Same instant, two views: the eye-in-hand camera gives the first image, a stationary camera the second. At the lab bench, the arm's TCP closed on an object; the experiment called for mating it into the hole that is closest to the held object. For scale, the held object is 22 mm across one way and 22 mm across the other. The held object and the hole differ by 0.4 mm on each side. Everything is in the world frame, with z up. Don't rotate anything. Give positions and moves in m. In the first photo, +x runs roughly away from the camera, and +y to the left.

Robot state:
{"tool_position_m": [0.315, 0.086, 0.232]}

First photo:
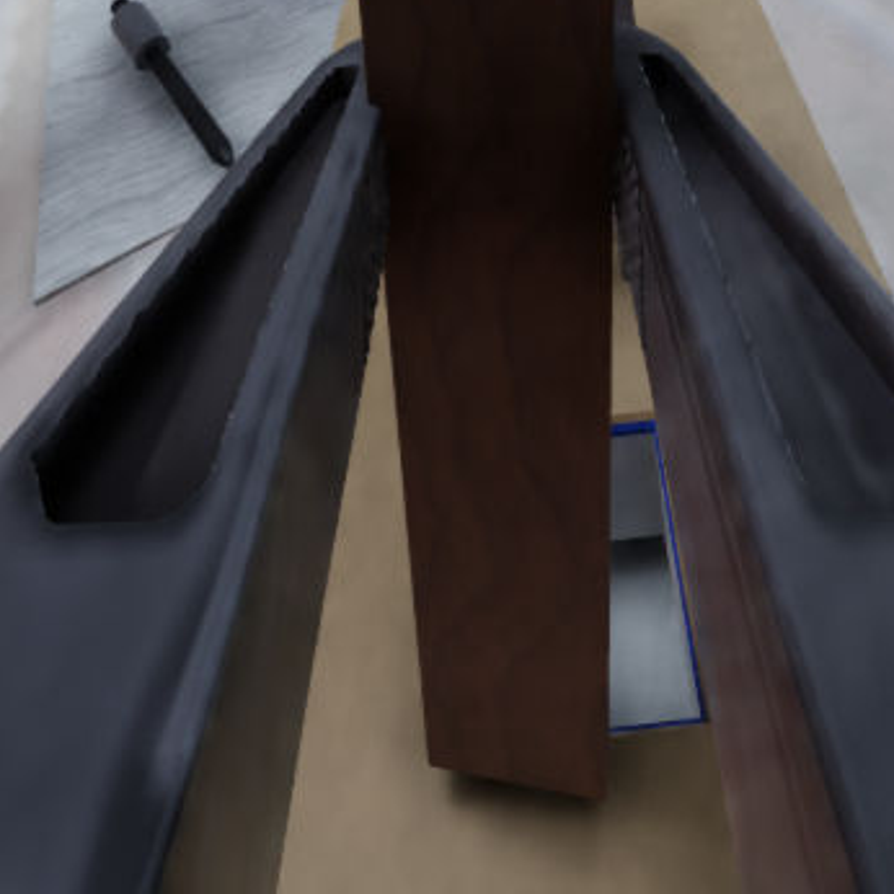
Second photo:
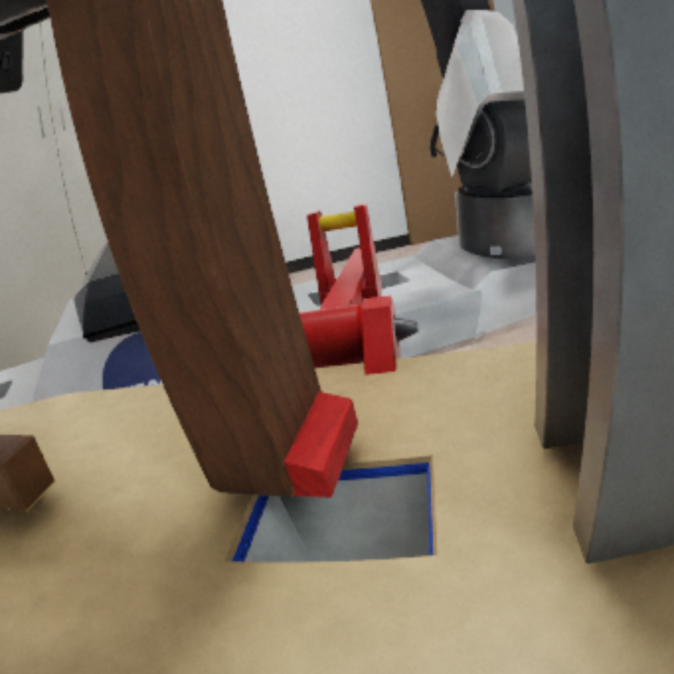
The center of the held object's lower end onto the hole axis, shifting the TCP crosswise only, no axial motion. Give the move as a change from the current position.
[0.010, -0.011, 0.000]
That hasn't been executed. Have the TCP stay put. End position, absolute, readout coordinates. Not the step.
[0.315, 0.086, 0.232]
